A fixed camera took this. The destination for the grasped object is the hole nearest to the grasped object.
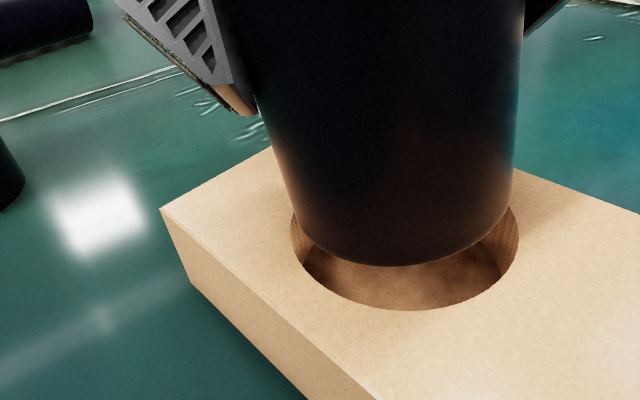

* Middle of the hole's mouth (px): (399, 219)
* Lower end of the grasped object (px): (397, 188)
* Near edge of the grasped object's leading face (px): (395, 268)
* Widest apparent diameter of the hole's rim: 229 px
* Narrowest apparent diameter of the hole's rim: 153 px
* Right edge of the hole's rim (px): (516, 223)
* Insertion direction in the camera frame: [0.09, 0.77, 0.63]
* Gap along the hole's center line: 5.1 mm
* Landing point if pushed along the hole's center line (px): (396, 201)
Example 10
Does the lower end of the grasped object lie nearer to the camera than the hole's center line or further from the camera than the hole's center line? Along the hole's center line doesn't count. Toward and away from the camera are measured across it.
Further
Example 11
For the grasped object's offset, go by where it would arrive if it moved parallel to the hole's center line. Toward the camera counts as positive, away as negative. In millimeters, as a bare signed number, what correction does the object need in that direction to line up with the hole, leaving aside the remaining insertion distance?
7.8
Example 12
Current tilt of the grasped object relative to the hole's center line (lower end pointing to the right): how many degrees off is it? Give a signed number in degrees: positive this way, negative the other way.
7
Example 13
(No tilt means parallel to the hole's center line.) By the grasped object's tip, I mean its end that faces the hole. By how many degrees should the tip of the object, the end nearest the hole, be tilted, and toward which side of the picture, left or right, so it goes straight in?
7° to the left
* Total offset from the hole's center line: 7.8 mm
